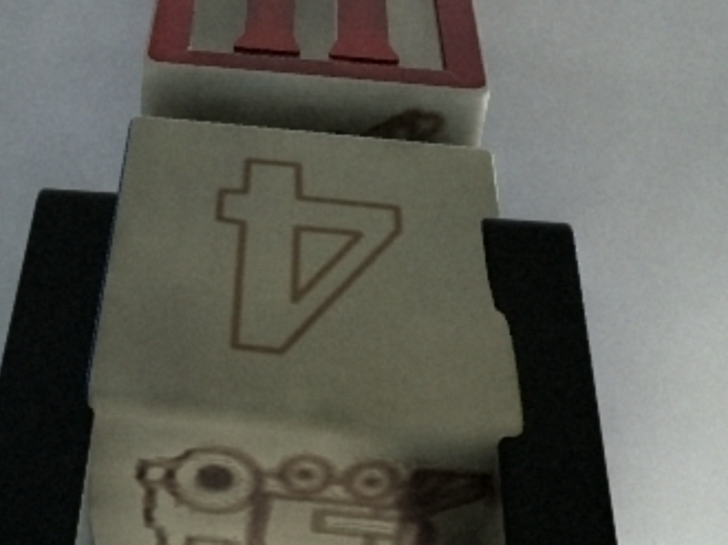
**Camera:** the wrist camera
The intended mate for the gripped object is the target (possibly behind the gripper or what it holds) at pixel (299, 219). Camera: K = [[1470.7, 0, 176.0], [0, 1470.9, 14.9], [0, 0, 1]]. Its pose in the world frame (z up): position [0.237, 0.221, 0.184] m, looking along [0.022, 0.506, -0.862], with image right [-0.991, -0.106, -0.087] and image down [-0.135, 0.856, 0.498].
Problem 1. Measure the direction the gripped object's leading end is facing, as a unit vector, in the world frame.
[0.01, -0.15, -0.99]
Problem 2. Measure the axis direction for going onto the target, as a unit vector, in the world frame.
[0.00, 0.00, -1.00]
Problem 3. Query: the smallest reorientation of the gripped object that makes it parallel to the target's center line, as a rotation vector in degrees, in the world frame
[9, 1, 0]
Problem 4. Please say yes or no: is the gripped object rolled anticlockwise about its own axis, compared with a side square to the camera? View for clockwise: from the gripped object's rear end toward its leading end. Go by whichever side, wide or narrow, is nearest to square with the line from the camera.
No
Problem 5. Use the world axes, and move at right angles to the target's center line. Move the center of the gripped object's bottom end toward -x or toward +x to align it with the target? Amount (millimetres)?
-x, 0.4 mm
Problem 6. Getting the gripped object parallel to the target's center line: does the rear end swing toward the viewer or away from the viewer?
Toward
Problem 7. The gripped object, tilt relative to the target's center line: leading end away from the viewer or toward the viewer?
Toward
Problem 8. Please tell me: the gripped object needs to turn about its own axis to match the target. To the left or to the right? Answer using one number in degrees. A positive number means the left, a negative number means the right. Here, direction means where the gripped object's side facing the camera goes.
+1
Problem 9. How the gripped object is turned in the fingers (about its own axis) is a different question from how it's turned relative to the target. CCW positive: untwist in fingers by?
+2°
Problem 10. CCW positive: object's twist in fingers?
-2°
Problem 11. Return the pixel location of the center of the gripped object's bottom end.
[294, 238]
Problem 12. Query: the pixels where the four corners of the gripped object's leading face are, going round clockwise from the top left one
[130, 105], [493, 139], [438, 354], [123, 323]
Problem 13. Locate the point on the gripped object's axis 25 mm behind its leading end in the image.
[285, 484]
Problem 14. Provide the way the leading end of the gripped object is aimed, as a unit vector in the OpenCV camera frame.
[0.09, -0.63, 0.77]
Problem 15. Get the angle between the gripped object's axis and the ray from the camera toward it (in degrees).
47°
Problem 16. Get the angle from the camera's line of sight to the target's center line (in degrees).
38°
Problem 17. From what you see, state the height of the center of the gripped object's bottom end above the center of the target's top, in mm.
2.8 mm
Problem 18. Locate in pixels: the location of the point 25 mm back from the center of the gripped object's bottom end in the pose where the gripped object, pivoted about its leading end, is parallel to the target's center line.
[288, 450]
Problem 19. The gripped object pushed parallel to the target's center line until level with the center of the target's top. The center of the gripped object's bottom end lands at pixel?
[295, 218]
